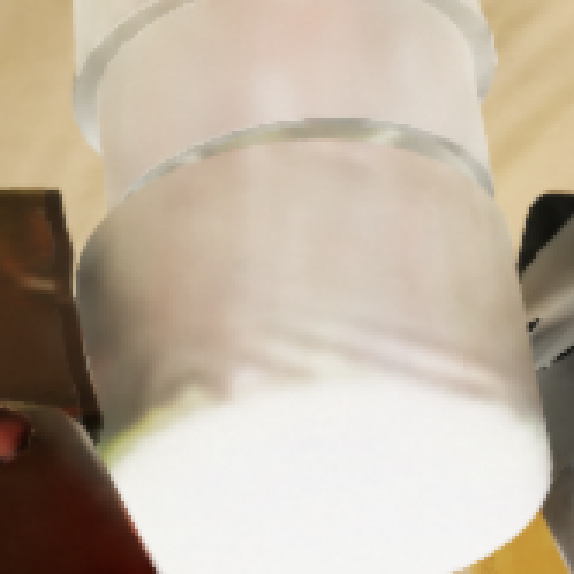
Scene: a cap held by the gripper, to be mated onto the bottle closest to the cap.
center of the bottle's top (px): (300, 224)
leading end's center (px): (291, 271)
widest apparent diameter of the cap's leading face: 438 px
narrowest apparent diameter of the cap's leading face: 243 px
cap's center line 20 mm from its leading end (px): (322, 509)
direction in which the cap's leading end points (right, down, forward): [-0.02, -0.77, 0.63]
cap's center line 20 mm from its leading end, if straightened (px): (320, 521)
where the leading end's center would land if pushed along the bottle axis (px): (286, 228)
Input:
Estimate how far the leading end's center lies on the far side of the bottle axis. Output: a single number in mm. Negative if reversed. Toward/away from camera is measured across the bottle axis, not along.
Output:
0.4
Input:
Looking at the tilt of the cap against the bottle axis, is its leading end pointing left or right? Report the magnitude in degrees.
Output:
left, 1°
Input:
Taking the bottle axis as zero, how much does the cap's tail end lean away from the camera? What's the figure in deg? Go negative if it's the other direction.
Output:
-5
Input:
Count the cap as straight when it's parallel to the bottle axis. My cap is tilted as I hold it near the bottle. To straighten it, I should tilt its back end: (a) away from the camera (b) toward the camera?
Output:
a
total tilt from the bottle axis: 5°
